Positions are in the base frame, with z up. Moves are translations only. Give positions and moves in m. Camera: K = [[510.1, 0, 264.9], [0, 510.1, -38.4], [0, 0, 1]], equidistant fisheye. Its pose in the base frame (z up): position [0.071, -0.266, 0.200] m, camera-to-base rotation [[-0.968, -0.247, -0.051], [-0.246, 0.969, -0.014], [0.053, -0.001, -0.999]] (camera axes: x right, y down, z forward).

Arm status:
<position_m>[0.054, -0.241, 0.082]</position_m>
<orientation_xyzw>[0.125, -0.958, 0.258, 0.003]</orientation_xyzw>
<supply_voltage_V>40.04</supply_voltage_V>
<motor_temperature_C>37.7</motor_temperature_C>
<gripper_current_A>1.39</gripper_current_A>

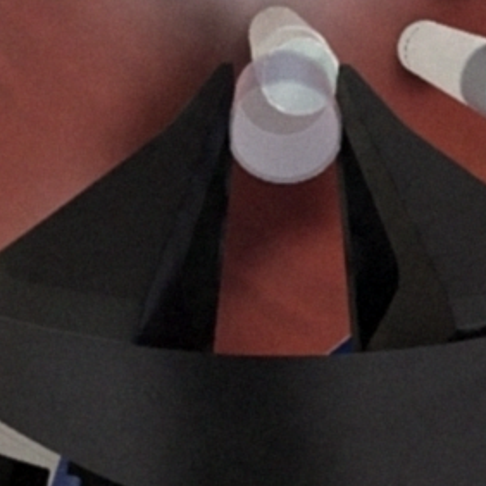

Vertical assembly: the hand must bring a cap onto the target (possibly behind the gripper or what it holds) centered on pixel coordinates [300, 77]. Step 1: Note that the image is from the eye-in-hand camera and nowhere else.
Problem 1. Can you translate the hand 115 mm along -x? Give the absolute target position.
[-0.061, -0.241, 0.082]
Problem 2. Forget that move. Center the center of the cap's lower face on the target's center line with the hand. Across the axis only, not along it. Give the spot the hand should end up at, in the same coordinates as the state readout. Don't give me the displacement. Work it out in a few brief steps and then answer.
Now at [0.054, -0.241, 0.082]
Move by [-0.005, -0.004, 0.000]
x: 0.054 - 0.005 = 0.049
y: -0.241 - 0.004 = -0.245
z: 0.082 + 0.000 = 0.082
=> [0.049, -0.245, 0.082]
